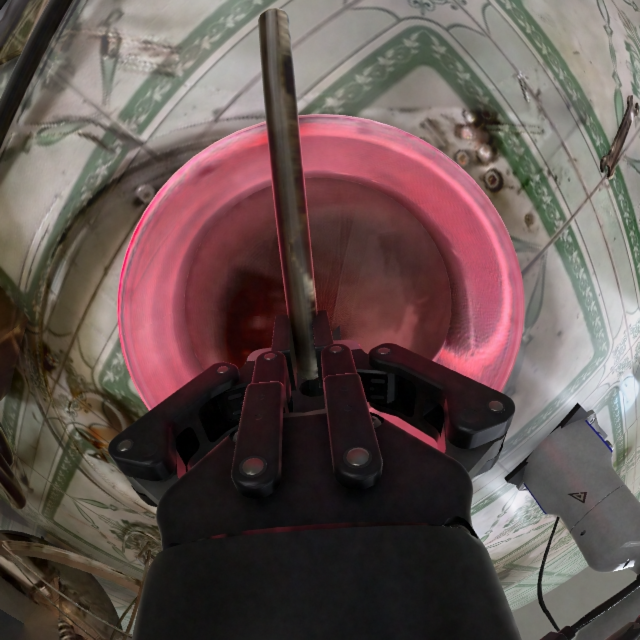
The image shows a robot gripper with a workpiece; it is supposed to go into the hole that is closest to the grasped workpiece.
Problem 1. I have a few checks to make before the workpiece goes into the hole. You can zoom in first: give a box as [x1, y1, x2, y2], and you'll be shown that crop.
[260, 260, 420, 420]
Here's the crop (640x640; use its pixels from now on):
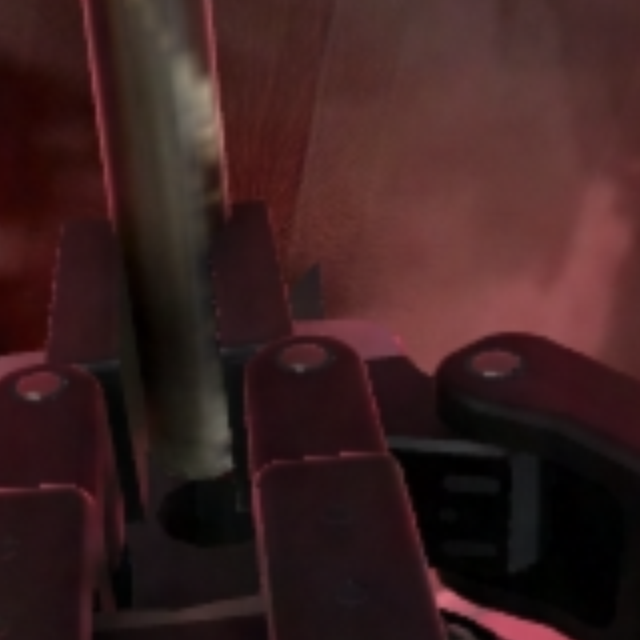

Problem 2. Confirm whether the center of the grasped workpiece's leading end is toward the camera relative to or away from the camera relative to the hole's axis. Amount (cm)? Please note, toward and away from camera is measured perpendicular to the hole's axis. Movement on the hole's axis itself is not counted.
Away, 0.2 cm

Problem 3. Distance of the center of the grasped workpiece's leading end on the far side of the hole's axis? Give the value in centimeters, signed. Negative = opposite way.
0.2
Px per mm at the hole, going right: 7.2
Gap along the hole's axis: 0.6 cm
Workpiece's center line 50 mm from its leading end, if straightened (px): (171,124)
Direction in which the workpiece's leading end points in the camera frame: [0.09, 0.93, 0.37]
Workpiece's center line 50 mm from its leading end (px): (159,120)
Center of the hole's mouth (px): (217,510)
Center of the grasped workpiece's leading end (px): (200,468)
